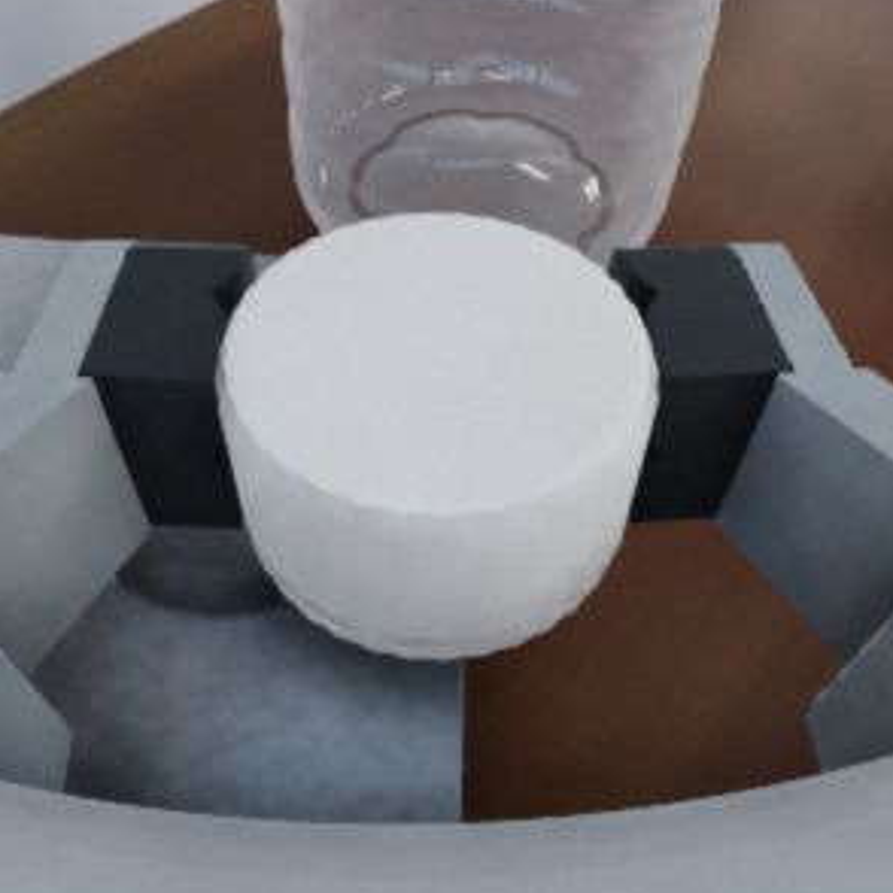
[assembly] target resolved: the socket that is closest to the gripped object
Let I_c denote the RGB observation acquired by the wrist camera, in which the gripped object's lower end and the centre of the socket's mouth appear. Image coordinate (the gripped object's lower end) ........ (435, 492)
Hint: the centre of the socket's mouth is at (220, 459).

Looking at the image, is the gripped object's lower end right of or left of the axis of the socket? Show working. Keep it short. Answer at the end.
Bottom at (435, 492), socket at (220, 459)
Gap along the axis ≈ 9.3 mm
Pushed straight in, it lands at (433, 534)
Its miss has a component of 191.4 px right
Scale that way ≈ 10.49 px/mm
Offset = 191.4 / 10.49 = 18.2 mm
Answer: Right
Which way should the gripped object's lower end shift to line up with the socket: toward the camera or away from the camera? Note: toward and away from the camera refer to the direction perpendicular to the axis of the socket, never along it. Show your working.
Bottom at (435, 492), socket at (220, 459)
Gap along the axis ≈ 9.3 mm
Pushed straight in, it lands at (433, 534)
Its miss has a component of 117.6 px toward the camera
Scale that way ≈ 9.4 px/mm
Offset = 117.6 / 9.4 = 12.5 mm
Answer: Away
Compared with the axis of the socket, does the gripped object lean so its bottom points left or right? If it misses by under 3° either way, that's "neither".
neither
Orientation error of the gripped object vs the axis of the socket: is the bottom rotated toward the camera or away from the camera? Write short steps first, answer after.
If it were straight, the gripped object would be seen about 26° from end-on
It's seen about 35° from end-on
Its back end leans 35 - 26 = 9° away from the camera, so its bottom points toward the camera
Answer: Toward
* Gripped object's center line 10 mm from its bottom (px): (436, 414)
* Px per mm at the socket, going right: 9.9
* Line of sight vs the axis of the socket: 30°
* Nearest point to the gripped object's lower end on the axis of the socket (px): (200, 410)
